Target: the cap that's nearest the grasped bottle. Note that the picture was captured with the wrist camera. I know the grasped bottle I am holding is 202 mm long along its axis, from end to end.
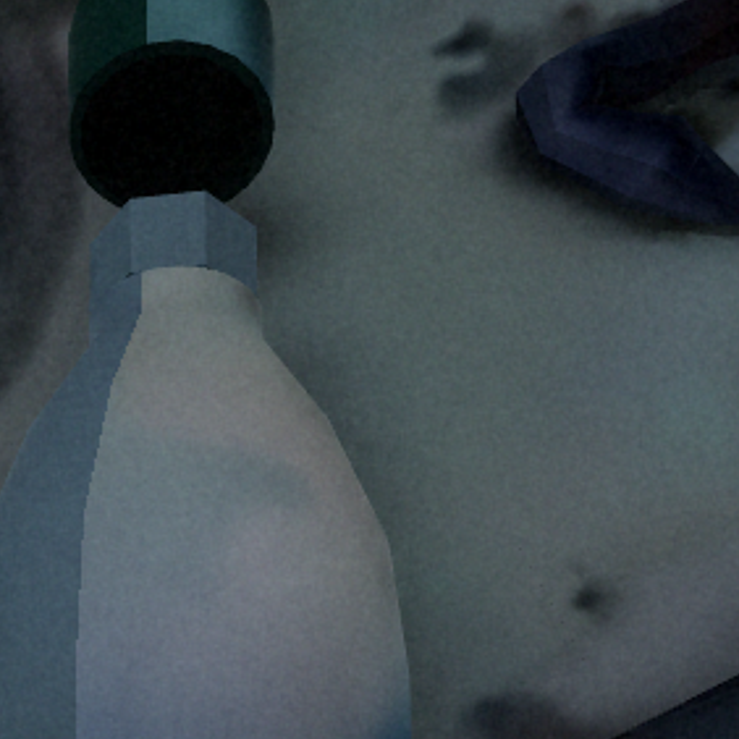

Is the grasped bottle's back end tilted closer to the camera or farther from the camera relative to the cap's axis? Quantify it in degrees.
5° closer

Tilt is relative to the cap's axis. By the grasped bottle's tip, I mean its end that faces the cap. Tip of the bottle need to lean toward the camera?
Yes
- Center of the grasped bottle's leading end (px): (174, 260)
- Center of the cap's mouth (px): (171, 145)
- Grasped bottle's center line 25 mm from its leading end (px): (176, 404)
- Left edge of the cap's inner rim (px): (81, 149)
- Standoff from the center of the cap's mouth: 19 mm
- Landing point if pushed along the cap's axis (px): (173, 146)
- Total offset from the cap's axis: 1 mm
